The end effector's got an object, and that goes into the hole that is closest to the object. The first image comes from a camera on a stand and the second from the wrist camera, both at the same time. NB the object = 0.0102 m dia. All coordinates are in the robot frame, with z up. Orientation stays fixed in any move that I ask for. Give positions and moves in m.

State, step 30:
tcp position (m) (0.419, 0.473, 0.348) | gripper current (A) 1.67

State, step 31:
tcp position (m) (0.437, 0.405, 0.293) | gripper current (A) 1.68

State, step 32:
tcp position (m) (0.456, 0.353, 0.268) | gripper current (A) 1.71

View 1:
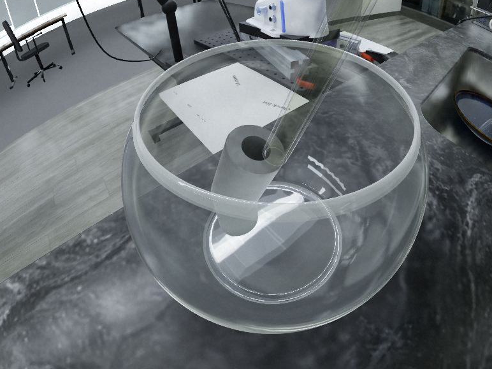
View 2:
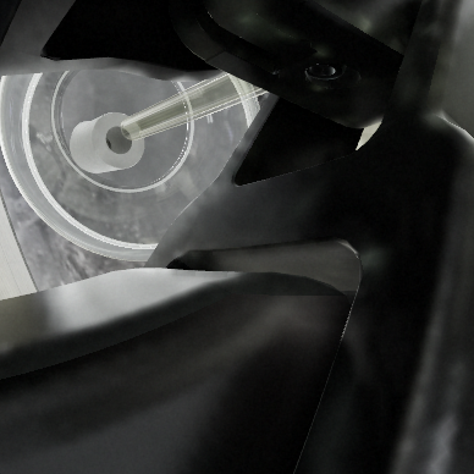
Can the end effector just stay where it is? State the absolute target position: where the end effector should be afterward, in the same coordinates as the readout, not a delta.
(0.456, 0.353, 0.268)
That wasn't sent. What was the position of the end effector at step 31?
(0.437, 0.405, 0.293)
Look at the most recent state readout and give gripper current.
1.71 A
